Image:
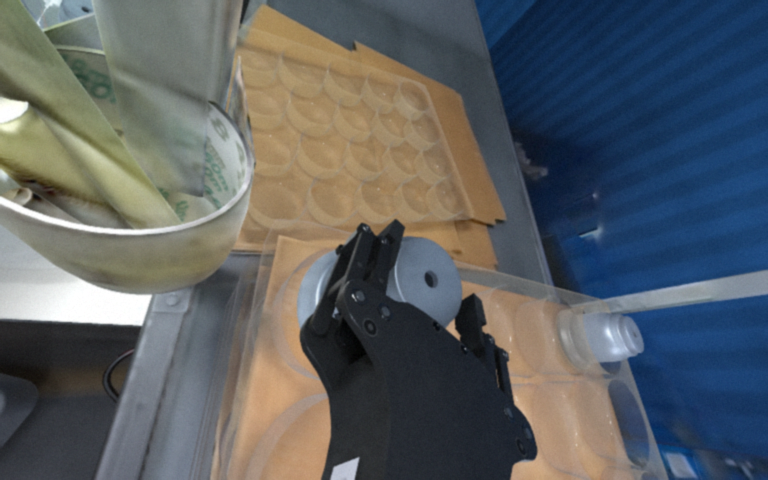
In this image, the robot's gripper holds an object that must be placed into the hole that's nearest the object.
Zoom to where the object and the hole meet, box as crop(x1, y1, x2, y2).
crop(190, 210, 460, 480)
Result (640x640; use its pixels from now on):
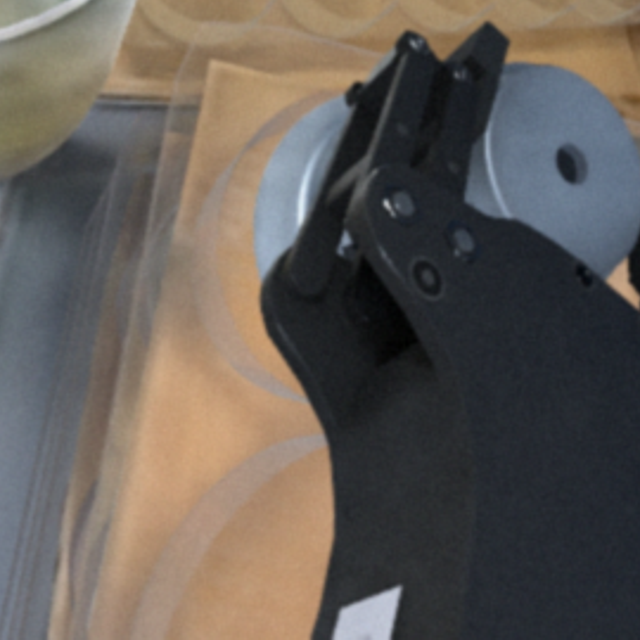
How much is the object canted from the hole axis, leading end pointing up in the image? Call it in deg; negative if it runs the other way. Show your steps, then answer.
Leading end at [394, 229]
50 mm back along its center line: [488, 194]
If it were straight, that would be at [485, 195]
The difference has a component of 0.1 px down in the image
At about 3.89 px/mm, that's 0.1 / 3.89 = 0.0 mm
Its rear end leans asin(0.0 / 50) = 0° that way
Answer: 0
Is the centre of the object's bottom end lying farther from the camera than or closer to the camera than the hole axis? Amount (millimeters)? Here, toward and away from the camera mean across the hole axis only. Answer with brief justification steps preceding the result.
Leading end at [394, 229], hole at [381, 235]
Gap along the axis ≈ 1.7 mm
Pushed straight in, it lands at [392, 229]
Its miss has a component of 12.4 px farther from the camera
Scale that way ≈ 2.79 px/mm
Offset = 12.4 / 2.79 = 4.4 mm
Answer: Farther, 4.4 mm
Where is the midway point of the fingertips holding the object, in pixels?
[569, 144]
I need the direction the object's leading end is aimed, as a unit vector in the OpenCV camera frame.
[-0.56, 0.36, 0.75]
